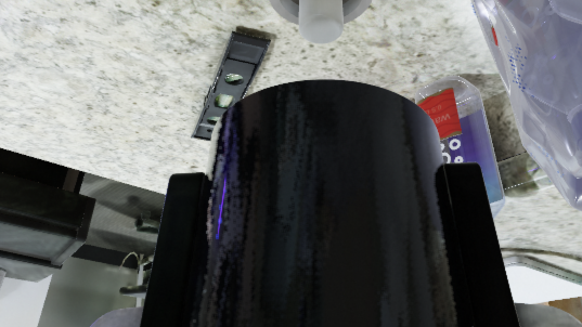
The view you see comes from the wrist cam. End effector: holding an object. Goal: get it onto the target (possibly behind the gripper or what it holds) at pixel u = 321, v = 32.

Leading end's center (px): (323, 151)
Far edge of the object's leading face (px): (324, 203)
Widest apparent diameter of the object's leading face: 227 px
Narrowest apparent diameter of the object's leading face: 125 px
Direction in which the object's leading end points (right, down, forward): [0.04, -0.74, 0.67]
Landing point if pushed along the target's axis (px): (322, 39)
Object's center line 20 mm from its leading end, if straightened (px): (325, 239)

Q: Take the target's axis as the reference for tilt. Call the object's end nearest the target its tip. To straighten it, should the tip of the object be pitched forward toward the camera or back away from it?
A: The tip should be pitched forward toward the camera.

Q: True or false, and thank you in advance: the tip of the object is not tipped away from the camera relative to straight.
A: False

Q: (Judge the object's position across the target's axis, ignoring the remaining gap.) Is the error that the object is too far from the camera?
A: Yes

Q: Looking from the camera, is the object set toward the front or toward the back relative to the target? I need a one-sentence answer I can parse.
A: It is set toward the back.

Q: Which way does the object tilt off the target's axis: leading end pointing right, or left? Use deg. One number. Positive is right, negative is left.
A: 0
